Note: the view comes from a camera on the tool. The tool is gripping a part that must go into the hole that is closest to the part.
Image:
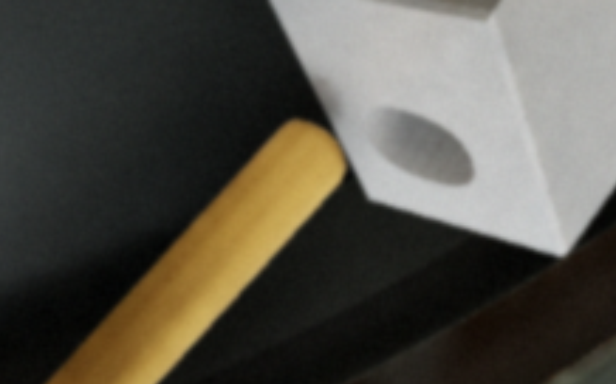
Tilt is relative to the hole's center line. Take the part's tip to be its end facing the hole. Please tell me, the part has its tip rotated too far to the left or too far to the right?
Too far to the right.
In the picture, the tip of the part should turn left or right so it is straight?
left
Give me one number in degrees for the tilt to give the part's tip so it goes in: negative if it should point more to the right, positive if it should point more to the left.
+9°
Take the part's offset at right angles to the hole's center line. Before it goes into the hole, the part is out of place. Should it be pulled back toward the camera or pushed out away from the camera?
Pulled back
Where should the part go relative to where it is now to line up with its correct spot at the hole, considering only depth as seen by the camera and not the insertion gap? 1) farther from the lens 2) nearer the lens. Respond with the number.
2
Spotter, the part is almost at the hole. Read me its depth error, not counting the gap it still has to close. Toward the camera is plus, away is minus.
-2.5 mm
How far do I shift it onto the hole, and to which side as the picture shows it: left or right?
7.1 mm to the right
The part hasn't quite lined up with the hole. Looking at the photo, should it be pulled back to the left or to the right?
It should be pulled back to the right.
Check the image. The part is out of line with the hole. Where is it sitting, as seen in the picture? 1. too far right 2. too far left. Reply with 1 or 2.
2
